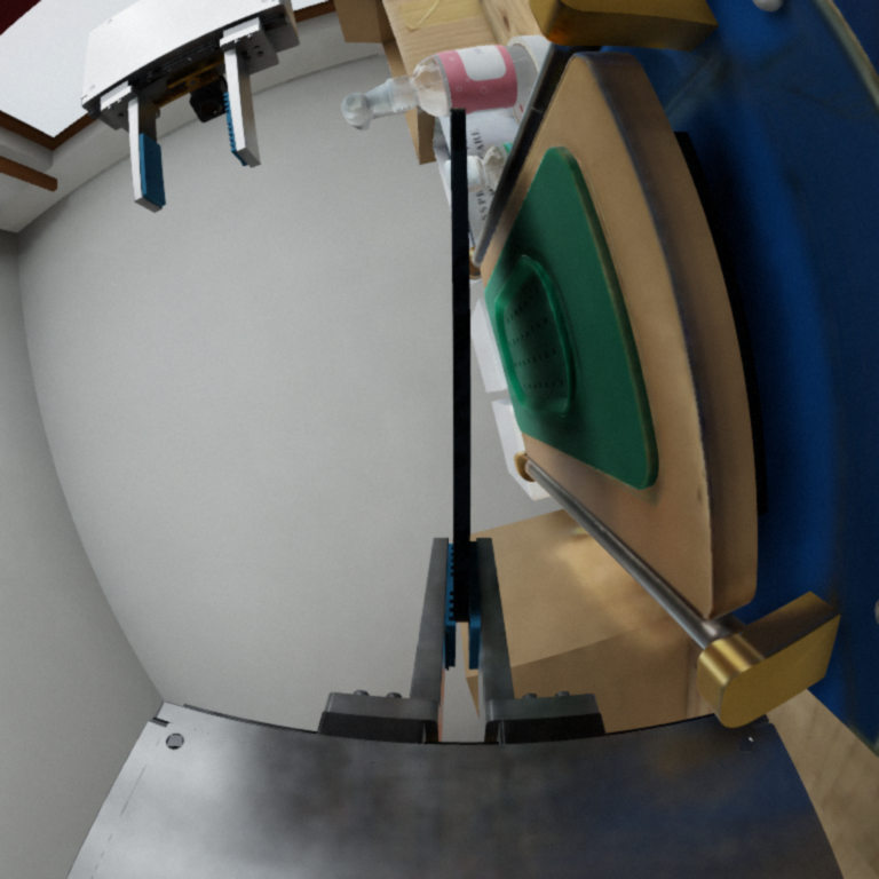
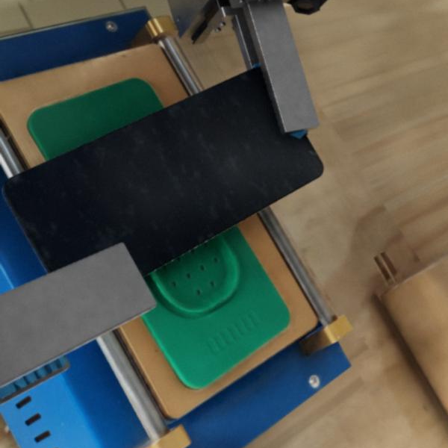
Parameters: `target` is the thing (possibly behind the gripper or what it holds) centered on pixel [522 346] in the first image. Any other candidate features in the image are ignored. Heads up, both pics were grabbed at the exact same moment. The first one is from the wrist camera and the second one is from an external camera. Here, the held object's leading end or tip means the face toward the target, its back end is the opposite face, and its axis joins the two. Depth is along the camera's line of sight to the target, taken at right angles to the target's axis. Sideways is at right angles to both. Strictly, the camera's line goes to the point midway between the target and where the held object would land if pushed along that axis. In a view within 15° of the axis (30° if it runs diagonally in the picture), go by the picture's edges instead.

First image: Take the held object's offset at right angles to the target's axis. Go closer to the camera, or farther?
Farther.
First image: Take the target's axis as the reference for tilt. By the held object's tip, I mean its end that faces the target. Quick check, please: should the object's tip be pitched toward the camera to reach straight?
No
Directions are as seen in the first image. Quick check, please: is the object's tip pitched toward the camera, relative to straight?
Yes
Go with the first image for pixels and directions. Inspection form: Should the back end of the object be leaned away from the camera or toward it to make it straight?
The back end should be leaned 3° toward the camera.
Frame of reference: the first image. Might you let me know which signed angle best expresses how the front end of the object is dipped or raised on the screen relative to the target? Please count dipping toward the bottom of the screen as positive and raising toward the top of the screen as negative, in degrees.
+14°
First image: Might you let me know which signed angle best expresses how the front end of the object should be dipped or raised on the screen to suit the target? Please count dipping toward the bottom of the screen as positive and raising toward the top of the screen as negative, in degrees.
-14°
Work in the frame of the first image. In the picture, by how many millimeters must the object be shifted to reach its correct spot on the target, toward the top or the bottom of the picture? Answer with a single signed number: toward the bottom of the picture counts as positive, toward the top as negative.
-0.8 mm
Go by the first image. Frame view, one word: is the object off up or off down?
down
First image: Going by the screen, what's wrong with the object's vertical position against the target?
It's low
